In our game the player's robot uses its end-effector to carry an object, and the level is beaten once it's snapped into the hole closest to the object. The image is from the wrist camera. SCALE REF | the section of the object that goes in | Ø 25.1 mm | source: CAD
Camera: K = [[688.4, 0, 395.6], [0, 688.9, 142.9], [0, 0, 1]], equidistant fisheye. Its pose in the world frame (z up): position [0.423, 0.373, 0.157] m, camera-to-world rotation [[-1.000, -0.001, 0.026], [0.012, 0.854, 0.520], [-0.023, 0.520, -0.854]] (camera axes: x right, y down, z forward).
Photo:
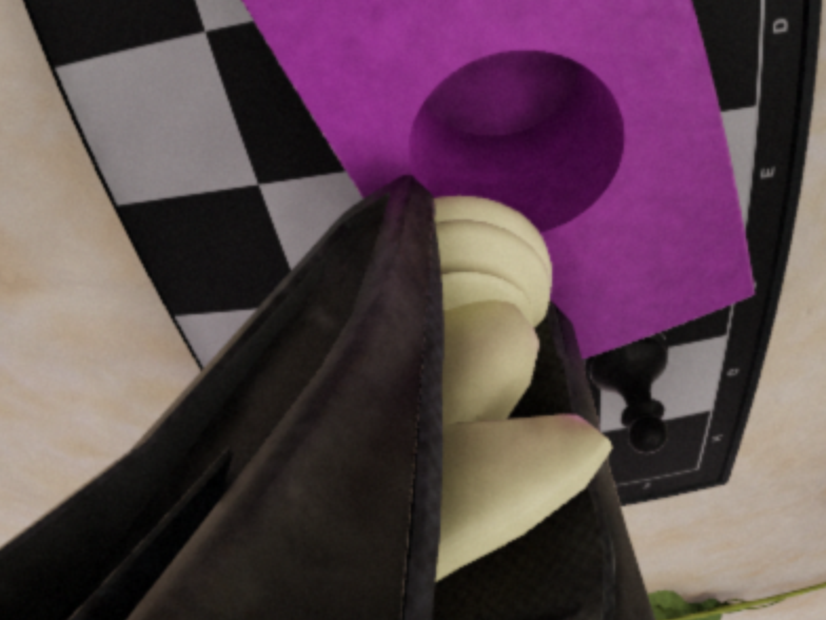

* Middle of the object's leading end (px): (453, 272)
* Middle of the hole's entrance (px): (518, 151)
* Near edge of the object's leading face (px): (439, 193)
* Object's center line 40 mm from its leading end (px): (480, 552)
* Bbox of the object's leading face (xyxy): [357, 193, 548, 339]
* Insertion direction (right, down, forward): [0.02, -0.52, 0.85]
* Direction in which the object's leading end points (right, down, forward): [0.00, -0.49, 0.87]
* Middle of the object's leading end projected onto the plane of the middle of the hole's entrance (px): (452, 259)
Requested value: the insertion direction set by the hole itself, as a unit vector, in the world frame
[0.00, 0.00, -1.00]
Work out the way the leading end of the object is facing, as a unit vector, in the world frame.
[0.02, 0.03, -1.00]
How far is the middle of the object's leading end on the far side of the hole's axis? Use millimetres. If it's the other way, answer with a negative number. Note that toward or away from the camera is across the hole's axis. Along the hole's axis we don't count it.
15.6
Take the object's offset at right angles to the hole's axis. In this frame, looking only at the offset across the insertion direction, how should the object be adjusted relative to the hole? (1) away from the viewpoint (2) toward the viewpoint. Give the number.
2
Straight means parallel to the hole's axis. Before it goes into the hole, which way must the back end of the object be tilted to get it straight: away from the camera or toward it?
The back end must be tilted 2° away from the camera.
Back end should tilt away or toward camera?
away
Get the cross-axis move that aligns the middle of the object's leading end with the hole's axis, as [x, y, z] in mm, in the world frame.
[-7.4, -17.1, 0.0]
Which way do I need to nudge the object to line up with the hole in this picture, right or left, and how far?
Right, 10.1 mm
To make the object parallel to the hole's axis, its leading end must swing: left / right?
Right
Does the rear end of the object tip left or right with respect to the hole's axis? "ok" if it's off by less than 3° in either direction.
ok
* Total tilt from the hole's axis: 2°
